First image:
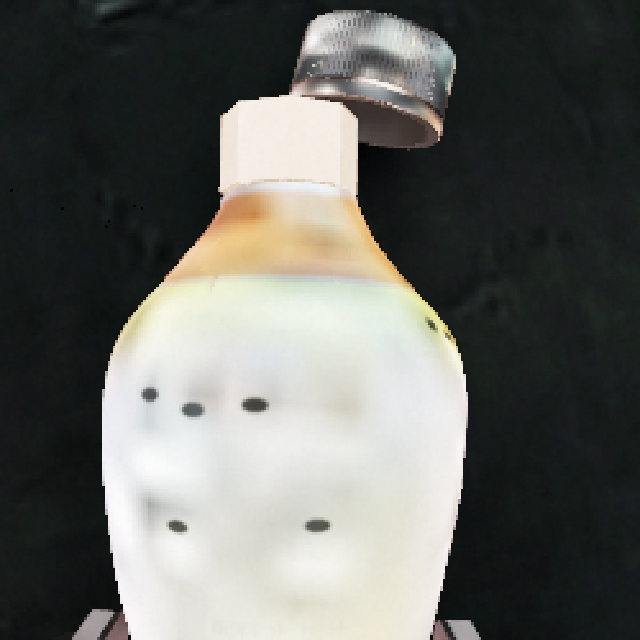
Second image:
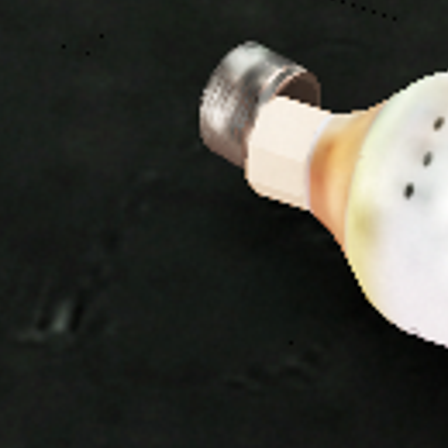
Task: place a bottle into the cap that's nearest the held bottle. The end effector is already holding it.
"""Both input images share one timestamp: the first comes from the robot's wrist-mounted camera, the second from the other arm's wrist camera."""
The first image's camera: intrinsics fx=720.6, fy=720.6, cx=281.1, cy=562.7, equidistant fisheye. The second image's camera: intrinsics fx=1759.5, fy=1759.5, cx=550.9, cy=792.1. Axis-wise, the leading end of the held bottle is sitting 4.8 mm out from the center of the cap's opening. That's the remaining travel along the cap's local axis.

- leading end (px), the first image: [289, 116]
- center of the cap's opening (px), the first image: [363, 122]
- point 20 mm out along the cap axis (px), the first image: [342, 213]
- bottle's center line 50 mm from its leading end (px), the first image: [284, 374]
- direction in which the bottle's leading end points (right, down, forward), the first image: [0.02, -0.95, -0.31]
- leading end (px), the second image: [267, 144]
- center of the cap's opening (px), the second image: [288, 126]
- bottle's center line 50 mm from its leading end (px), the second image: [440, 203]
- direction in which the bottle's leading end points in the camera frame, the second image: [-0.92, -0.36, 0.13]
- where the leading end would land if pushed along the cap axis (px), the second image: [253, 136]
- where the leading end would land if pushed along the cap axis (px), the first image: [295, 94]
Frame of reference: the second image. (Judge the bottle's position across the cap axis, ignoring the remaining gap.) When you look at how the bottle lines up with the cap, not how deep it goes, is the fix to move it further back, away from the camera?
Yes
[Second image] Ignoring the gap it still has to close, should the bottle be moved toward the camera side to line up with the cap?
No
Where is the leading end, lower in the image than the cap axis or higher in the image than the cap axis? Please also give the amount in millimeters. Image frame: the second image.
lower, 6.7 mm
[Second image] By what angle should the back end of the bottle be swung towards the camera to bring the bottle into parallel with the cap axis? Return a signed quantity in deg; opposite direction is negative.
+6
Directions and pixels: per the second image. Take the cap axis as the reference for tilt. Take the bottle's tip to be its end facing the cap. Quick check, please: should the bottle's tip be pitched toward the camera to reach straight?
No
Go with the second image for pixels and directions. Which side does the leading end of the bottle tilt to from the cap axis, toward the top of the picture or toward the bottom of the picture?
down
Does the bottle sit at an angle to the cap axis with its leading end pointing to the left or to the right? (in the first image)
left
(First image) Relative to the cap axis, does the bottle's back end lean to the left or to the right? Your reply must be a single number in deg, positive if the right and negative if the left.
+11
